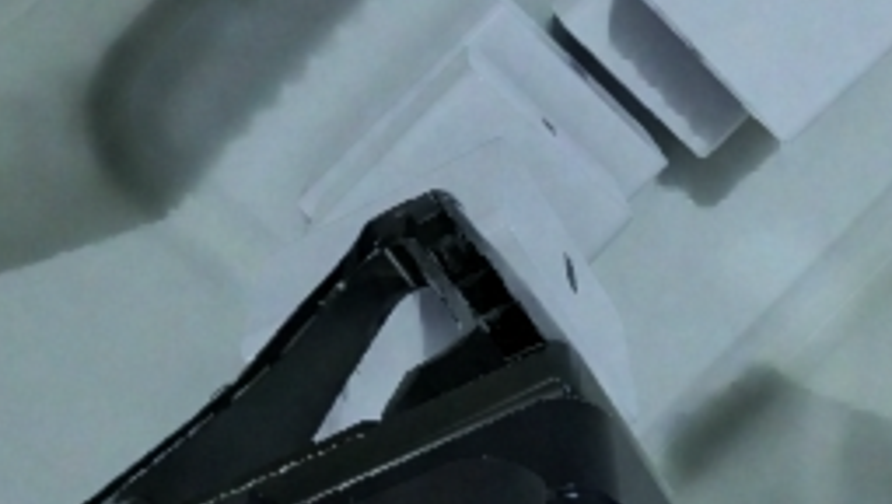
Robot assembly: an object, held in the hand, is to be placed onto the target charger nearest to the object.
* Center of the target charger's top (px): (469, 233)
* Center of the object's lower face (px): (445, 283)
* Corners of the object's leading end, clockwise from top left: (266, 252), (503, 129), (621, 314), (393, 423)
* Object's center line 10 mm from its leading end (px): (444, 322)
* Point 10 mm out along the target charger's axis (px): (471, 252)
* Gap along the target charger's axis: 1.99 cm
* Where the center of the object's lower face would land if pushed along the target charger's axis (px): (445, 242)
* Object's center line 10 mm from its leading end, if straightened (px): (446, 308)
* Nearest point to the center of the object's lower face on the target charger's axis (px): (472, 273)
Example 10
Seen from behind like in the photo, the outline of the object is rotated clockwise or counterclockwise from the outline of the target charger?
clockwise
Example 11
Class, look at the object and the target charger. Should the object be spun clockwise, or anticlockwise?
anticlockwise
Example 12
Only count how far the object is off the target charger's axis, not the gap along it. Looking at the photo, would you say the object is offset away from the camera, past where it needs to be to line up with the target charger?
Yes
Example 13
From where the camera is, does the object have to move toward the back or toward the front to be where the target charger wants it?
front
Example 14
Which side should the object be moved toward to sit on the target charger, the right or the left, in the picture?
right
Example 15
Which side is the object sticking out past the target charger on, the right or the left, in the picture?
left
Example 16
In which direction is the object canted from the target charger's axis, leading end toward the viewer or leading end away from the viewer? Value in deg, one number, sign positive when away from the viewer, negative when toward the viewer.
-13.7
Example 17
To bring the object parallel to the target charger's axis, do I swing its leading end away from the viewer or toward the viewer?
Away
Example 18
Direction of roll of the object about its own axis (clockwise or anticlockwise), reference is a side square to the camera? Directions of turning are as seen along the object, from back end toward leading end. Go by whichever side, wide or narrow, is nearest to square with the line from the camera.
Anticlockwise
